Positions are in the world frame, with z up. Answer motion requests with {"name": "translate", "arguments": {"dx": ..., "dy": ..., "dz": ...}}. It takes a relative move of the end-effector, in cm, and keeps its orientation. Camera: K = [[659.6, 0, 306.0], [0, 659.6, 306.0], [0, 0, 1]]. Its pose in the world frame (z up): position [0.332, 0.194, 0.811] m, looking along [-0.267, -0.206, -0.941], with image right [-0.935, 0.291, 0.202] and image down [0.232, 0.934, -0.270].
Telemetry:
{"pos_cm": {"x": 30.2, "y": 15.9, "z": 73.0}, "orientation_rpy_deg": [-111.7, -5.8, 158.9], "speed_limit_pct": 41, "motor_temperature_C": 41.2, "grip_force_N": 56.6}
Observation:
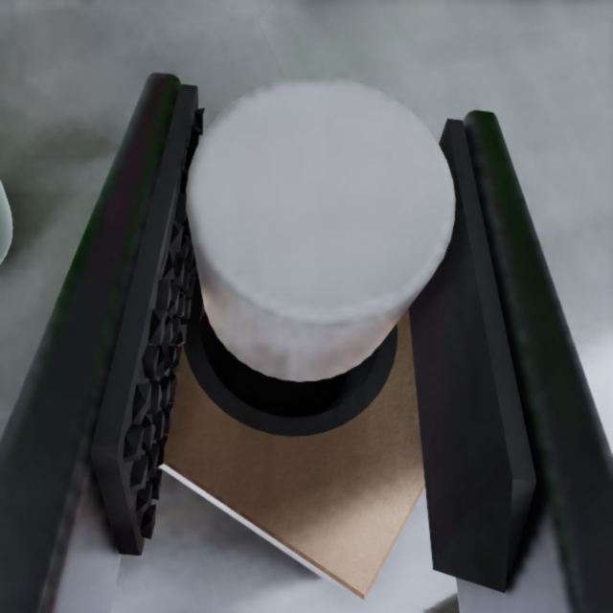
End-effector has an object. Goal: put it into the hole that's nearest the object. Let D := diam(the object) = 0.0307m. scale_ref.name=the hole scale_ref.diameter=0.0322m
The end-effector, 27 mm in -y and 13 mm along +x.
{"name": "translate", "arguments": {"dx": 1.3, "dy": -2.7, "dz": 0.0}}
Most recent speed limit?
41%
